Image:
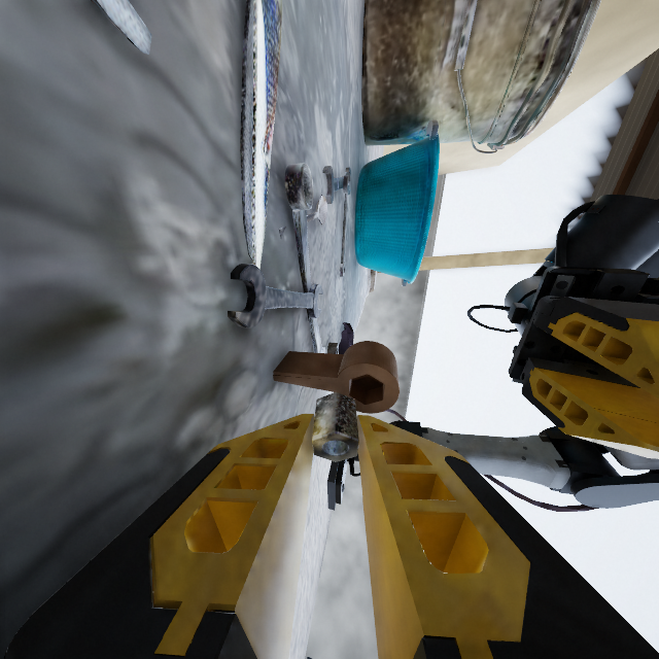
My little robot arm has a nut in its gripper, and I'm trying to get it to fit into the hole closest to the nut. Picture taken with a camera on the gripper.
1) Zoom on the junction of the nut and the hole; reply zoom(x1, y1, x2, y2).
zoom(280, 290, 450, 460)
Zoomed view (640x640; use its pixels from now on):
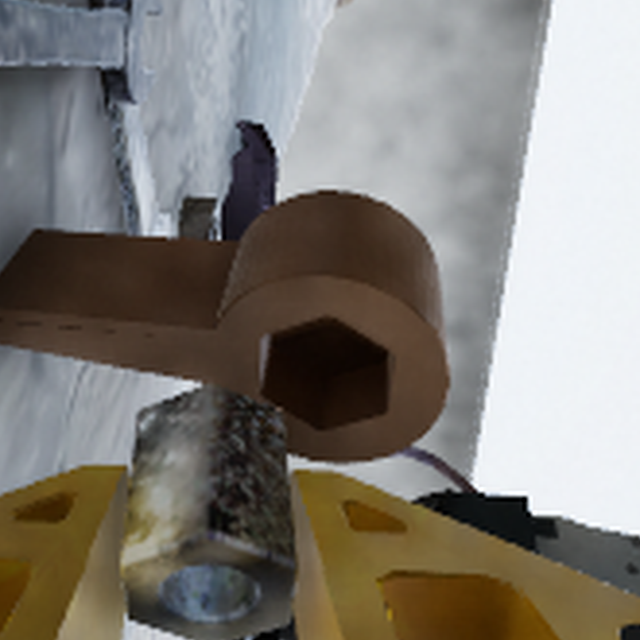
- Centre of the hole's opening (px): (325, 375)
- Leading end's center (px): (210, 440)
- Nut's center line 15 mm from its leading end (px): (209, 559)
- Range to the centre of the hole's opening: 11.7 cm
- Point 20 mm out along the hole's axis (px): (314, 489)
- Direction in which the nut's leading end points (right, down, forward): [0.03, -0.51, 0.86]
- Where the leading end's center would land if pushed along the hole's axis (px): (235, 341)
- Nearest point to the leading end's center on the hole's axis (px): (314, 480)
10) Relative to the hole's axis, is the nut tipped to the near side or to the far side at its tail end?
Far side
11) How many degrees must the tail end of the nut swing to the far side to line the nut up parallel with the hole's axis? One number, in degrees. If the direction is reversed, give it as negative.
-5
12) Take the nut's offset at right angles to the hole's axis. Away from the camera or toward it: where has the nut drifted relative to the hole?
Toward it
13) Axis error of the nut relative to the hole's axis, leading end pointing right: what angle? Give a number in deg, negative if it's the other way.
-11
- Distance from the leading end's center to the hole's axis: 13 mm
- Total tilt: 12 deg
